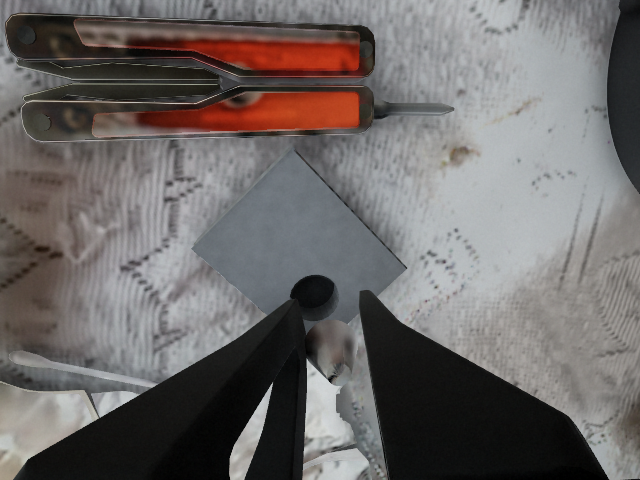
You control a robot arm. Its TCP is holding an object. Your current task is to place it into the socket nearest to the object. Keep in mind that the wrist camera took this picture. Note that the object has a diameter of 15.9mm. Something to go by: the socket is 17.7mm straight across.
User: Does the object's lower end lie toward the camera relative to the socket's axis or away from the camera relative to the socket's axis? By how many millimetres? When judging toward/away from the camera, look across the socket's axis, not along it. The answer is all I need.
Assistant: 3.5 mm away

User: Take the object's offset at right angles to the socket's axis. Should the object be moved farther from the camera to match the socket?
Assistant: No

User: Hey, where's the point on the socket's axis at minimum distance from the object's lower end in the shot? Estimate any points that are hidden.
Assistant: (325, 335)

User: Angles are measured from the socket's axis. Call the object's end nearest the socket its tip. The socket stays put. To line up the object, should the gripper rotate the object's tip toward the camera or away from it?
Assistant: Rotate the tip 6.3° toward the camera.

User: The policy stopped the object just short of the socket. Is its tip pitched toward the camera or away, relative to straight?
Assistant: Its tip is pitched away from the camera.

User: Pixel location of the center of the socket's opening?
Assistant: (314, 298)

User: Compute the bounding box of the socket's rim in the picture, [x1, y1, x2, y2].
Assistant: [289, 274, 339, 321]

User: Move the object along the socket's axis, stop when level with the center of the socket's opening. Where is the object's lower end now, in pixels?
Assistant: (318, 306)

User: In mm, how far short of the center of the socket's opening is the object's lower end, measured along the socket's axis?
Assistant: 27.9 mm

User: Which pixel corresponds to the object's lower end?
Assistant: (330, 345)

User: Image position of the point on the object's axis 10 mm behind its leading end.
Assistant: (335, 360)
